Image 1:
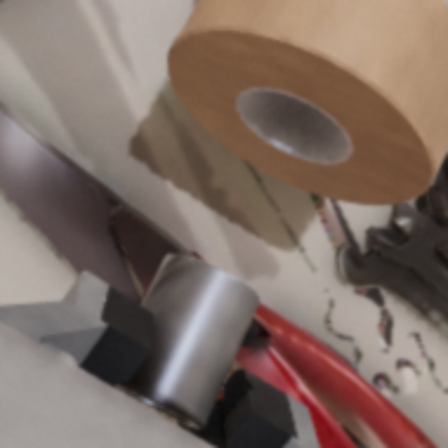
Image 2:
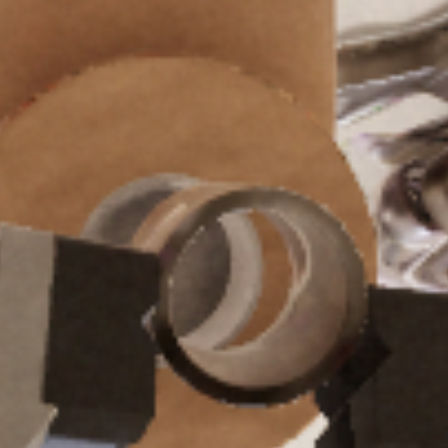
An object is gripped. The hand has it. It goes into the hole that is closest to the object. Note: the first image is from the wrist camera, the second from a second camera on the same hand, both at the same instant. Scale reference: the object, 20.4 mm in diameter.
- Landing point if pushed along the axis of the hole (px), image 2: [165, 256]
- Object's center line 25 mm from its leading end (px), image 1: [156, 398]
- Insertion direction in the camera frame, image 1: [0.48, -0.85, 0.24]
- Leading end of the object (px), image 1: [212, 277]
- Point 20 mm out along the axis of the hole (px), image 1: [247, 211]
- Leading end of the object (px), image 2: [217, 275]
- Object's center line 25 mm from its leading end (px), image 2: [257, 297]

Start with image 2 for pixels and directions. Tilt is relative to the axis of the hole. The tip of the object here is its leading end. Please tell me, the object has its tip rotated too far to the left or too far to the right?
Too far to the right.

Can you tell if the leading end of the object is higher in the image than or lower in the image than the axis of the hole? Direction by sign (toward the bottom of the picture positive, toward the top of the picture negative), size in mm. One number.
-2

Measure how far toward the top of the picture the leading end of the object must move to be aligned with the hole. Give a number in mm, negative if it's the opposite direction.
-2
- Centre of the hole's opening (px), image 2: [169, 271]
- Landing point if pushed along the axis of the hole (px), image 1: [291, 132]

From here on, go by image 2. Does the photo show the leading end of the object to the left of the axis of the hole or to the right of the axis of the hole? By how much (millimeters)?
0 mm

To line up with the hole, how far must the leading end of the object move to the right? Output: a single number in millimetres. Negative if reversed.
0
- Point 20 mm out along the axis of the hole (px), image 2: [197, 282]
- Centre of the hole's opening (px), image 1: [292, 127]

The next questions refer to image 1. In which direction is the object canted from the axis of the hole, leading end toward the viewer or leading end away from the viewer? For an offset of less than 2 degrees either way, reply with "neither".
neither

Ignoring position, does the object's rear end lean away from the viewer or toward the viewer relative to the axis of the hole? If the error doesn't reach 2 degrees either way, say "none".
none
